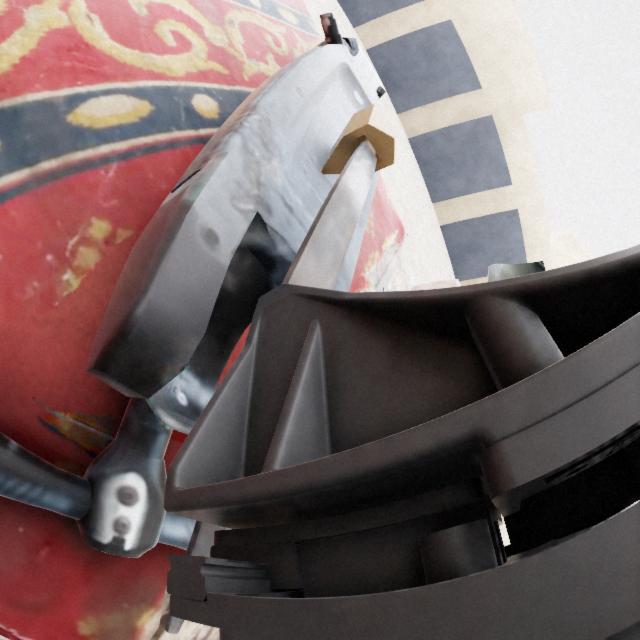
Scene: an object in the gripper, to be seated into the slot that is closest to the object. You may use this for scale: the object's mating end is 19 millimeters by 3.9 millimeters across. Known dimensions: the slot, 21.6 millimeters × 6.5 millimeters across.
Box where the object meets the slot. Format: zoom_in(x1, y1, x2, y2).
zoom_in(310, 100, 420, 210)
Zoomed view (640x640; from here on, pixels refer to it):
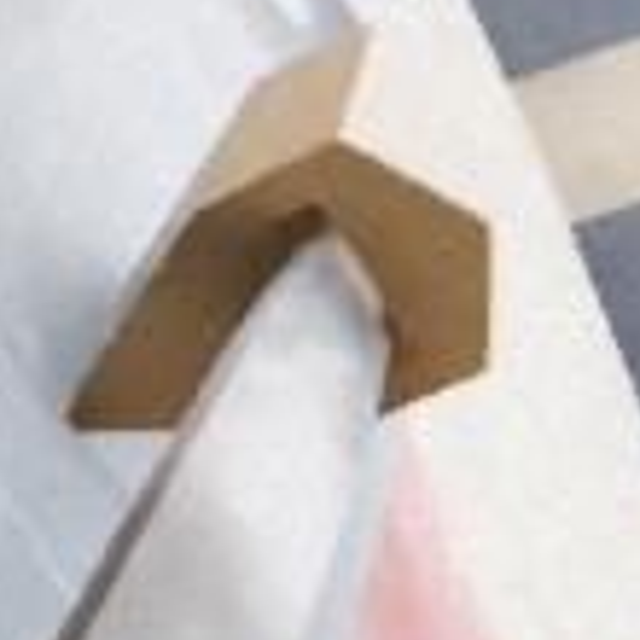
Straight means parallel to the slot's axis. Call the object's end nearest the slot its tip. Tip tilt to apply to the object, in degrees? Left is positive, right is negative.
+5°
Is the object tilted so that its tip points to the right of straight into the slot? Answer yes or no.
yes
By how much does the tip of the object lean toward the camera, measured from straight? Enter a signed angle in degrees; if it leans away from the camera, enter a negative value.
4°
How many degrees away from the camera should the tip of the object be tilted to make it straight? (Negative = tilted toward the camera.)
4°
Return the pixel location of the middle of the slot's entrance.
(344, 290)
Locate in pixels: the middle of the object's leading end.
(348, 294)
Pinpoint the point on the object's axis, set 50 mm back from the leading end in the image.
(232, 543)
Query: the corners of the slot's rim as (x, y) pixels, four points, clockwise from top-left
(265, 224), (316, 199), (420, 357), (369, 379)
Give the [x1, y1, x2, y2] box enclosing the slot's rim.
[265, 199, 420, 379]
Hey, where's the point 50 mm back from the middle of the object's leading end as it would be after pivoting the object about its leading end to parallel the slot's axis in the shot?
(288, 525)
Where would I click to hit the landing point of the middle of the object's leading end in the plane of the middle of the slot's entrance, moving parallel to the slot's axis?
(349, 290)
